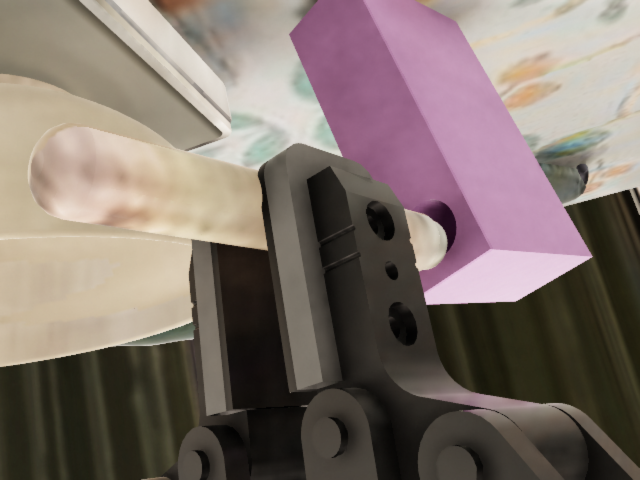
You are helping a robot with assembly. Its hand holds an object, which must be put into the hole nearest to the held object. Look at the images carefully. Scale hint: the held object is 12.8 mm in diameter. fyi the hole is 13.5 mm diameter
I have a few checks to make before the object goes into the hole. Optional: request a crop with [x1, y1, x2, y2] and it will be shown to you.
[340, 160, 510, 330]
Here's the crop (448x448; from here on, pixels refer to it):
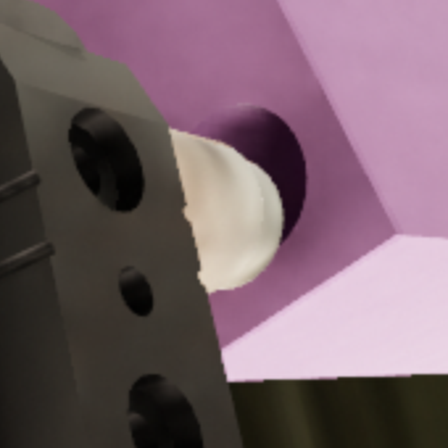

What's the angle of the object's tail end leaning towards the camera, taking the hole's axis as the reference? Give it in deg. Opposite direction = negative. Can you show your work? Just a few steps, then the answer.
If it were straight, the object would be seen about 35° from end-on
It's seen about 35° from end-on
Its tail end leans 35 - 35 = 0°
So: 0

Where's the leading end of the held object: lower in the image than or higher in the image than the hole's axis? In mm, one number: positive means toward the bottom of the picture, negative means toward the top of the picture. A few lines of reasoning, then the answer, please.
Leading end at x=233, y=225, hole at x=238, y=183
Gap along the axis ≈ 2.2 mm
Pushed straight in, it lands at x=248, y=226
Its miss has a component of 41.5 px toward the bottom of the picture
Scale that way ≈ 11.87 px/mm
Offset = 41.5 / 11.87 = 3.5 mm
So: 3.5

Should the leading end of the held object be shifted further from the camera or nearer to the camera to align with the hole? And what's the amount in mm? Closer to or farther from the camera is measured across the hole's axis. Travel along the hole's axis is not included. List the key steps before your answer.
Leading end at x=233, y=225, hole at x=238, y=183
Gap along the axis ≈ 2.2 mm
Pushed straight in, it lands at x=248, y=226
Its miss has a component of 14.1 px nearer to the camera
Scale that way ≈ 9.84 px/mm
Offset = 14.1 / 9.84 = 1.4 mm
So: Further, 1.4 mm
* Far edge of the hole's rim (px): x=174, y=178
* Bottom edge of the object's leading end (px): x=224, y=290
